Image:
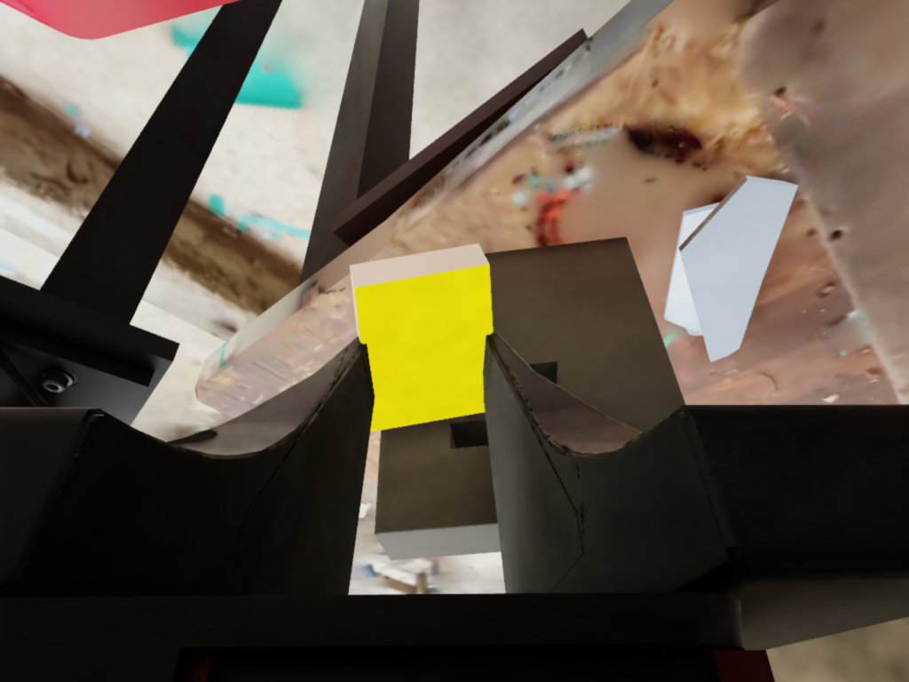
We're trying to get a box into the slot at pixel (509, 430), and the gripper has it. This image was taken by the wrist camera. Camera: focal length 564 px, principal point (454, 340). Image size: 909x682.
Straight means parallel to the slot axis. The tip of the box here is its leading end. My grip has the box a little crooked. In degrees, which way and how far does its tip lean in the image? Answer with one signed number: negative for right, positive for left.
11.0°

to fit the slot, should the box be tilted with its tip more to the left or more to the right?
right

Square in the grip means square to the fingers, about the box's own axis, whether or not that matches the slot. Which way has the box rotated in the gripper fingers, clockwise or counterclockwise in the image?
Counterclockwise

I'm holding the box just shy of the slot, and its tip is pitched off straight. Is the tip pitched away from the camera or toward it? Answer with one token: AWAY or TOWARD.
TOWARD

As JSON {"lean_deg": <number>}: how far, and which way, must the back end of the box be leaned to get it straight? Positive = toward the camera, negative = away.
{"lean_deg": 6.2}

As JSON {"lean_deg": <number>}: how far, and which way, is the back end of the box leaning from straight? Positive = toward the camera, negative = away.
{"lean_deg": -6.2}

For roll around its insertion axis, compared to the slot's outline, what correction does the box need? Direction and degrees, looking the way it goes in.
Clockwise 13.3°

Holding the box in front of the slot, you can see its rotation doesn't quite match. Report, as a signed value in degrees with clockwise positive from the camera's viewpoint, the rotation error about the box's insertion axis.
-13.3 degrees

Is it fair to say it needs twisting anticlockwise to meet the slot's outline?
No

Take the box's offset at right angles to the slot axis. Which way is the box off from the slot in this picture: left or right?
left

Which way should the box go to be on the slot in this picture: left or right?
right
